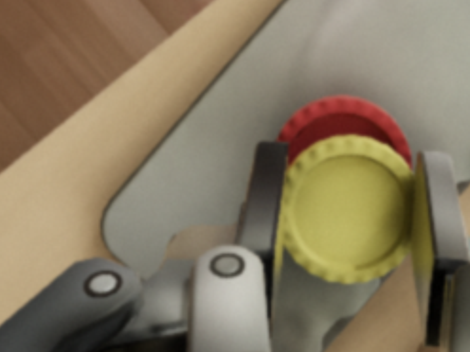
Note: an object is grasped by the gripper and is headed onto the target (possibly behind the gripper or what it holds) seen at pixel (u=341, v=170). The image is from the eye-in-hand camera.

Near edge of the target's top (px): [334, 99]
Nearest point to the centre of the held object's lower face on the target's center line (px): [341, 170]
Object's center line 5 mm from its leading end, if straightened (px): [349, 211]
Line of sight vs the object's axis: 18 degrees
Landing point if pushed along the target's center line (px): [348, 204]
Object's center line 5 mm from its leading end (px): [349, 211]
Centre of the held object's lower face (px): [348, 204]
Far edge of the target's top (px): [349, 240]
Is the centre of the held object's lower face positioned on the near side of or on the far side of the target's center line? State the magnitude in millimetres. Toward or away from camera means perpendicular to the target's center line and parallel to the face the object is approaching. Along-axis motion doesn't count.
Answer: 7.9 mm to the far side
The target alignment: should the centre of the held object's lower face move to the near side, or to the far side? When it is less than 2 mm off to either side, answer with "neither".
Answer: Near side
